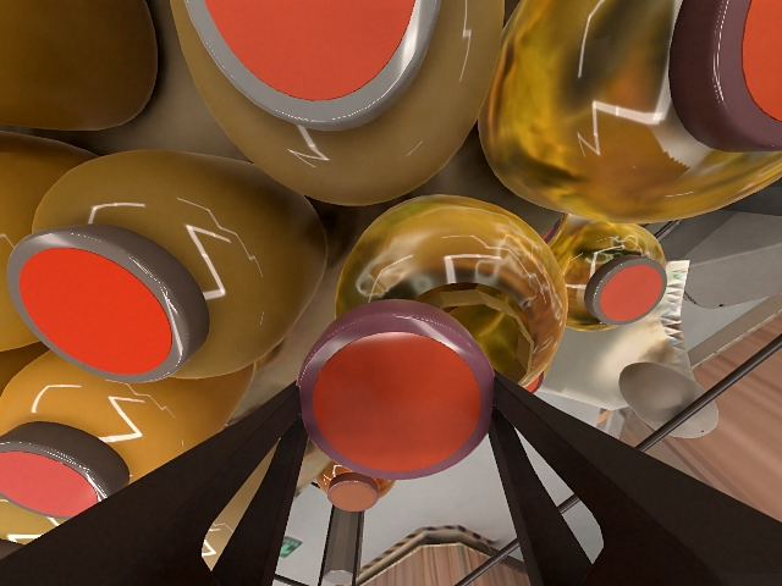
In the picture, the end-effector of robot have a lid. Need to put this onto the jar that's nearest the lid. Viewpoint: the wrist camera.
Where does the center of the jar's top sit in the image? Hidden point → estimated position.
(463, 363)

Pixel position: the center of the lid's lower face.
(396, 382)

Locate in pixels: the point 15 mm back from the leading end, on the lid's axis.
(396, 408)

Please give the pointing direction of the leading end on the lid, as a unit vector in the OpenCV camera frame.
[0.01, -0.29, 0.96]

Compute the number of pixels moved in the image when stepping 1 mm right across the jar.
2.3

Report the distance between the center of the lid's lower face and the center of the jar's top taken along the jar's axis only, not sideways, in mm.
11.6 mm

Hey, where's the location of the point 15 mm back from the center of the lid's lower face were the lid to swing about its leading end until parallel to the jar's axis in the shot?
(396, 412)

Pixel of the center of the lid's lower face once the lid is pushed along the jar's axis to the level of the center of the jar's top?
(395, 364)

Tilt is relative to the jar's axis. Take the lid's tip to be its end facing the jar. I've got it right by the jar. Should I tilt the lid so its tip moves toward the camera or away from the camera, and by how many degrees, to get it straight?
Tip toward the camera, 7°

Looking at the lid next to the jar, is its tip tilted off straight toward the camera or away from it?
Its tip is tilted off away from the camera.

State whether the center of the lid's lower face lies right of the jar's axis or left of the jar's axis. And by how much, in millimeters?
Left, 29.5 mm

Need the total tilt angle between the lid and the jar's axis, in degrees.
7°

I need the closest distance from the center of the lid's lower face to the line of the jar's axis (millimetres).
30.0 mm
